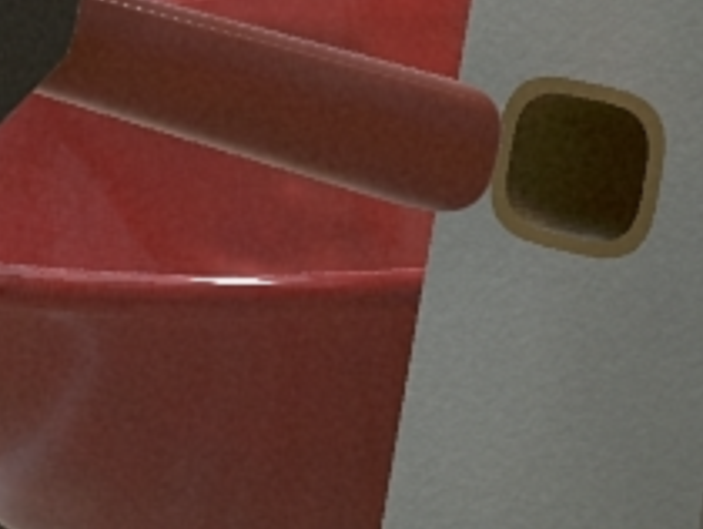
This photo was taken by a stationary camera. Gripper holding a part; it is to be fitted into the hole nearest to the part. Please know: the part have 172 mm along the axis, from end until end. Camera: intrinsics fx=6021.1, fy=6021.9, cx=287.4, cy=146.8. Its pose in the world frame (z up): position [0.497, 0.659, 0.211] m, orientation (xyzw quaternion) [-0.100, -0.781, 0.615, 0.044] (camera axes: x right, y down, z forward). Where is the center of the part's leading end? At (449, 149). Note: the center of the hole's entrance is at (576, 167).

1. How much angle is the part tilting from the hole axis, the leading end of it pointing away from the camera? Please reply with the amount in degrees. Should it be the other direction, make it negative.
1.3

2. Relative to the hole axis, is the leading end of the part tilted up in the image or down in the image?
down

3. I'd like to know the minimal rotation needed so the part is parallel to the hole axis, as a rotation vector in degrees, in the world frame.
[-2, 5, -1]

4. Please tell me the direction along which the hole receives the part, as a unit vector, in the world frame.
[-0.86, -0.42, -0.29]

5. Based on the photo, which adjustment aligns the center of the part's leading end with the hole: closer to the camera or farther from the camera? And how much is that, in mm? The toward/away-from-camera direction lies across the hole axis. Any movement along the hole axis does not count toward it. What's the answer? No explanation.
closer, 1.6 mm

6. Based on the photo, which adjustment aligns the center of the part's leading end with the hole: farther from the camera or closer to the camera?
closer

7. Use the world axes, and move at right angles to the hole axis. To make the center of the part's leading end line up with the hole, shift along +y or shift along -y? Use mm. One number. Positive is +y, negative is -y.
1.4

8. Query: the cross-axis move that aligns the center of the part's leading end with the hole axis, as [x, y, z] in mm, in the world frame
[-0.7, 1.4, 0.0]

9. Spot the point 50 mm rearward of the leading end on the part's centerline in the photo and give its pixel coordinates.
(73, 46)

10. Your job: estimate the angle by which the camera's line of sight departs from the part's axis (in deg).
48.2°

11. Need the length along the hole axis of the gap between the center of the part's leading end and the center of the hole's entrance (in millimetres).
15.9 mm

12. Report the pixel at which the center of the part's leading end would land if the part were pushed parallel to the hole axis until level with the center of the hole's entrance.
(566, 164)
